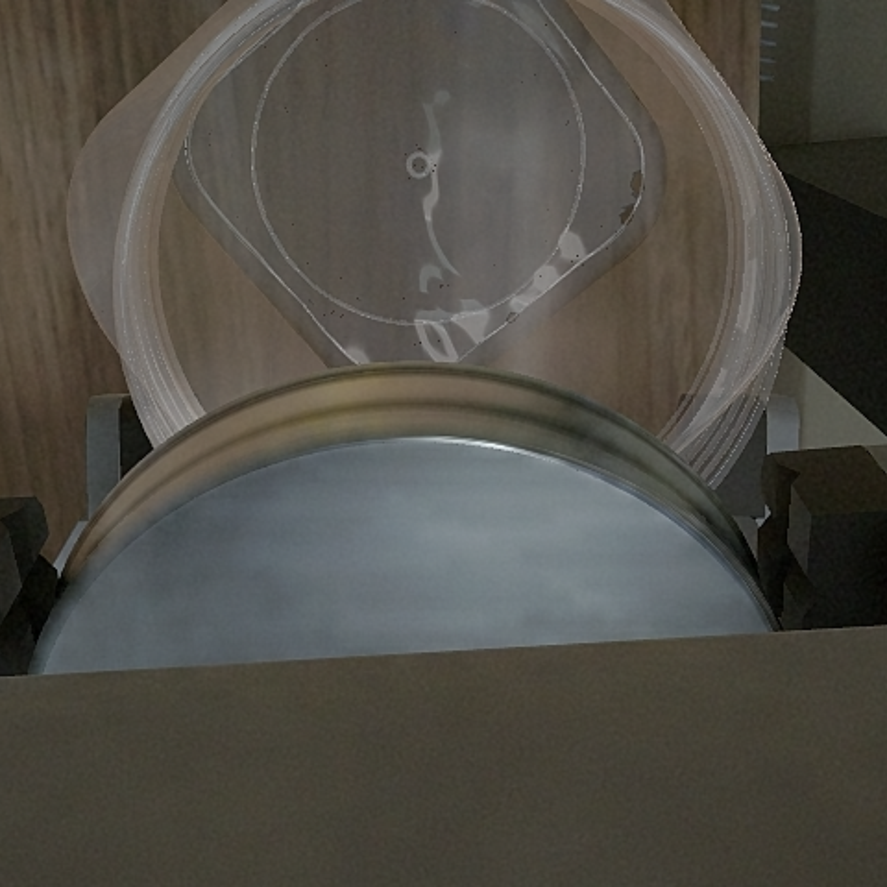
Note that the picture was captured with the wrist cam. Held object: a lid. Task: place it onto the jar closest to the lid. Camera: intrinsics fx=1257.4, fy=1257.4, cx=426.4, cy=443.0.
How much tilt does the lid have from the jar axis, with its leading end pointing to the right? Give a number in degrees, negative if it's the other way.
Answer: 1
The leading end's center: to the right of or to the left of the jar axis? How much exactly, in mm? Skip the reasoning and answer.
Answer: Left, 9.3 mm
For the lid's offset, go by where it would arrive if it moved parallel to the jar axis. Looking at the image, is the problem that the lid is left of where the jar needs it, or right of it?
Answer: It's left of it.
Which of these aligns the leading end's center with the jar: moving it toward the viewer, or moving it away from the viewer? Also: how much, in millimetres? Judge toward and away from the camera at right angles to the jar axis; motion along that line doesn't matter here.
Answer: Toward, 41.6 mm
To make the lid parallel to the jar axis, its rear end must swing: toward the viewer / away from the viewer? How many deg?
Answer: Toward, 5°
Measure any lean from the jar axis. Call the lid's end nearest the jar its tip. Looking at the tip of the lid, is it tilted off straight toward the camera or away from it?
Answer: Toward
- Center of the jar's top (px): (454, 316)
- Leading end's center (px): (412, 696)
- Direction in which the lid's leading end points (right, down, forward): [-0.02, -0.43, 0.90]
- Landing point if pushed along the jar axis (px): (410, 650)
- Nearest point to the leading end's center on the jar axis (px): (460, 341)
